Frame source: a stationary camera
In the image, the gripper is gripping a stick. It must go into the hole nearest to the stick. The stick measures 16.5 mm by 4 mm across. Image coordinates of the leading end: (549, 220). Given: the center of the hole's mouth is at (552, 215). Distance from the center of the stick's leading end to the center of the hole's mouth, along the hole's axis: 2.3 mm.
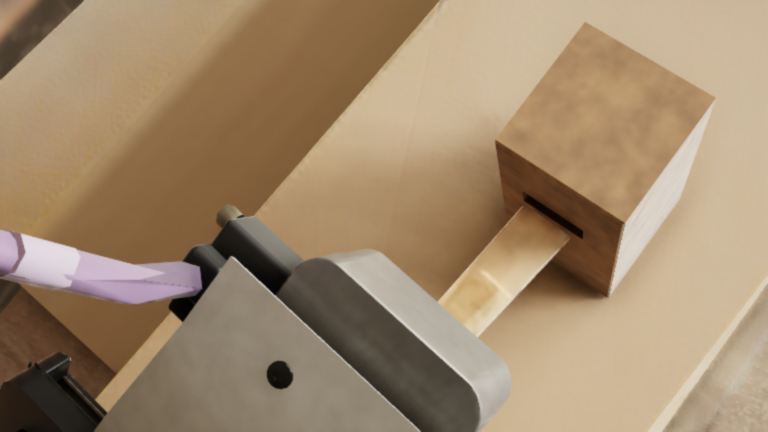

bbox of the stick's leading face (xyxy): [528, 201, 571, 239]
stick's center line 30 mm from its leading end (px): (482, 296)
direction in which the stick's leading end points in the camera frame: [0.67, -0.73, 0.11]
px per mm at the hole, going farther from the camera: 0.8
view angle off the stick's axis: 78°
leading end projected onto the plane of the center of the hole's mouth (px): (553, 214)
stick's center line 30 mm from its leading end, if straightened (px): (489, 301)

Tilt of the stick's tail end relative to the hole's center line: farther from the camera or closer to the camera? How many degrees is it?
farther, 1°

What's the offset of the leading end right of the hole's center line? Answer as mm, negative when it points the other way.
0
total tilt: 5°
